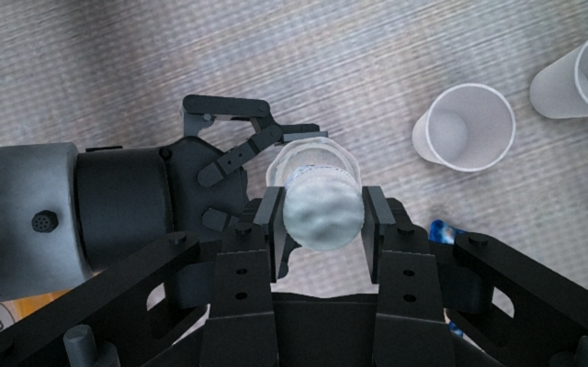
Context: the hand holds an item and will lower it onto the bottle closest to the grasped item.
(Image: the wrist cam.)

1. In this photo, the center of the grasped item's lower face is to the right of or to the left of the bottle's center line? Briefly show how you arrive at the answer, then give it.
Leading end at (323, 199), bottle at (312, 193)
Gap along the axis ≈ 8.2 mm
Pushed straight on, it lands at (323, 198)
Its miss has a component of 11.1 px to the right
Scale that way ≈ 2.28 px/mm
Offset = 11.1 / 2.28 = 4.9 mm
Answer: Right

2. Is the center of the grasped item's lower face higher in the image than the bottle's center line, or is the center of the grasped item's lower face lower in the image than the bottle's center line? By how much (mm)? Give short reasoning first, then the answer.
Leading end at (323, 199), bottle at (312, 193)
Gap along the axis ≈ 8.2 mm
Pushed straight on, it lands at (323, 198)
Its miss has a component of 5.4 px toward the bottom of the picture
Scale that way ≈ 2.26 px/mm
Offset = 5.4 / 2.26 = 2.4 mm
Answer: Lower, 2.4 mm

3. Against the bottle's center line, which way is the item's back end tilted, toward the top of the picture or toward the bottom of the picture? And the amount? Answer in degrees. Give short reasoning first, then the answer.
Leading end at (323, 199)
10 mm back along its center line: (323, 209)
If it were straight, that would be at (323, 201)
The difference has a component of 8.2 px toward the bottom of the picture
At about 2.52 px/mm, that's 8.2 / 2.52 = 3.3 mm
Its back end leans asin(3.3 / 10) = 19° that way, so its leading end points toward the top of the picture
Answer: Down, 19°

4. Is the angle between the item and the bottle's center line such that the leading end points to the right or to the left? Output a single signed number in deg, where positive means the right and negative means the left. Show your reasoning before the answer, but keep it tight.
Leading end at (323, 199)
10 mm back along its center line: (323, 209)
If it were straight, that would be at (323, 201)
The difference has a component of 0.2 px to the left
At about 2.54 px/mm, that's 0.2 / 2.54 = 0.1 mm
Its back end leans asin(0.1 / 10) = 1° that way, so its leading end points to the right
Answer: +1
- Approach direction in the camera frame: [0.06, -0.03, 1.00]
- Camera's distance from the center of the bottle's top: 17.4 cm
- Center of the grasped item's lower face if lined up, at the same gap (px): (311, 194)
